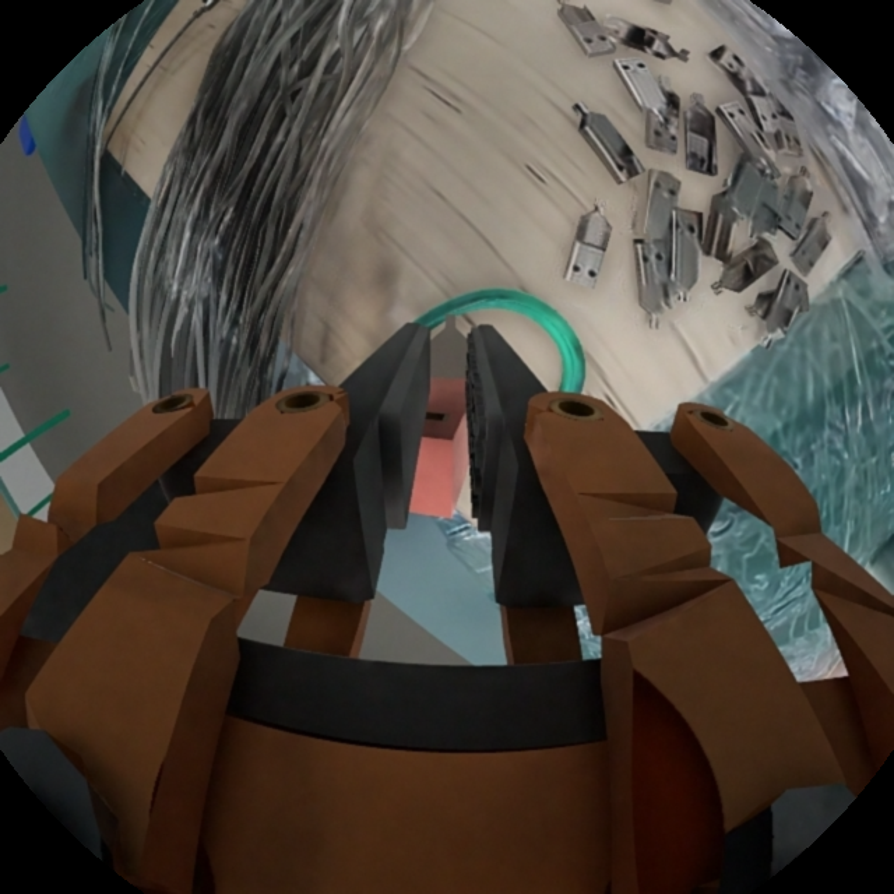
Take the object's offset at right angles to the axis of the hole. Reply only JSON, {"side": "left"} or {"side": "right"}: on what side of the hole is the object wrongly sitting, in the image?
{"side": "right"}
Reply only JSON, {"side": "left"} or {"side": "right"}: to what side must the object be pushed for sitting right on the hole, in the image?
{"side": "left"}
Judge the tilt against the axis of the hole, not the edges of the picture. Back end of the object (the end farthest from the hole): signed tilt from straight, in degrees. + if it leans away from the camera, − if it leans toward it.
17°
